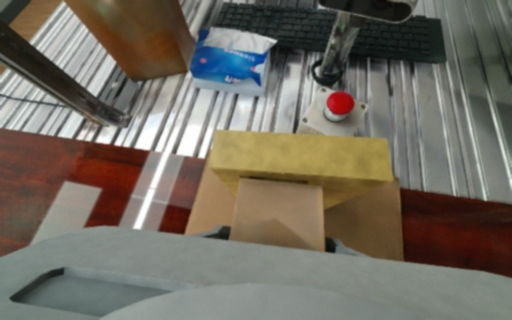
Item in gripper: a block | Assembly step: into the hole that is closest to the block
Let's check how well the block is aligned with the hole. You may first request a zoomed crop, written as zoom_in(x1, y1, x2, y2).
zoom_in(190, 120, 370, 300)
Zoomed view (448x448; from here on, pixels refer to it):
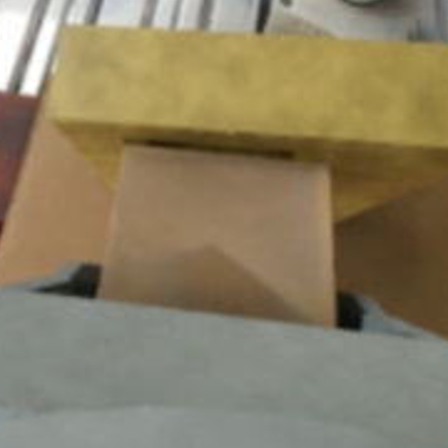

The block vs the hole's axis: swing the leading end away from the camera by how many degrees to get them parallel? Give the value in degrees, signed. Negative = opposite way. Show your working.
If it were straight, the block would be seen about 79° from end-on
It's seen about 71° from end-on
Its back end leans 79 - 71 = 8° nearer to the camera, so its leading end points further from the camera
Final answer: -8
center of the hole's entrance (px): [220, 168]
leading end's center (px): [220, 186]
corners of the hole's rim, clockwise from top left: [121, 137], [333, 154], [293, 191], [143, 178]
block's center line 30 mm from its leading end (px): [213, 279]
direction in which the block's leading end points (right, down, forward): [0.13, -0.87, 0.47]
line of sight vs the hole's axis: 77°
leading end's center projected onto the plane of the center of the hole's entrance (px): [221, 165]
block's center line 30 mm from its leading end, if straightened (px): [214, 280]
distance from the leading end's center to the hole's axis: 5.7 mm
